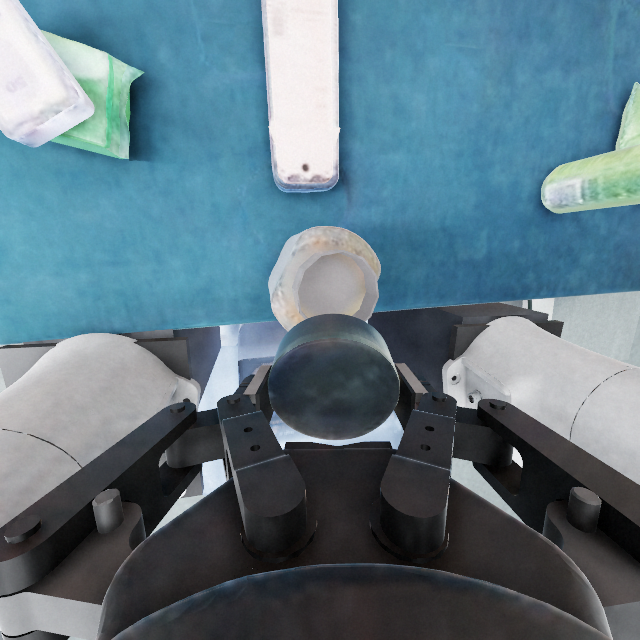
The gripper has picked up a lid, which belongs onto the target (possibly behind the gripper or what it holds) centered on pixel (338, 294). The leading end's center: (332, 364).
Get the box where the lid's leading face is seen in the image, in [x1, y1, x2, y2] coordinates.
[275, 313, 389, 407]
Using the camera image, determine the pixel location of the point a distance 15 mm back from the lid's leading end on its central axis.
(333, 382)
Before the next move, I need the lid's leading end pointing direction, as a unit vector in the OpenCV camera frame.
[0.02, -0.45, 0.89]
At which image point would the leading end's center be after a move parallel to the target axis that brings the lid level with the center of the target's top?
(319, 343)
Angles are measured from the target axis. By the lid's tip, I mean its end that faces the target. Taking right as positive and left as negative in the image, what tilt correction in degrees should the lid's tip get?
-12°
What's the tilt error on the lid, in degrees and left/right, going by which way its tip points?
12° right
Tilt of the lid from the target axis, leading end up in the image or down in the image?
Up
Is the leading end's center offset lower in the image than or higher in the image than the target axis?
Lower
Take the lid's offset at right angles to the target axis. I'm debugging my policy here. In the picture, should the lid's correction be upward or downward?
Upward
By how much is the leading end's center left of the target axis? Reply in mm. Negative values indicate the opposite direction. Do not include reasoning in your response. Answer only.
+12.7
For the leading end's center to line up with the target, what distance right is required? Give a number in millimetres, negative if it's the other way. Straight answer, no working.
+12.7
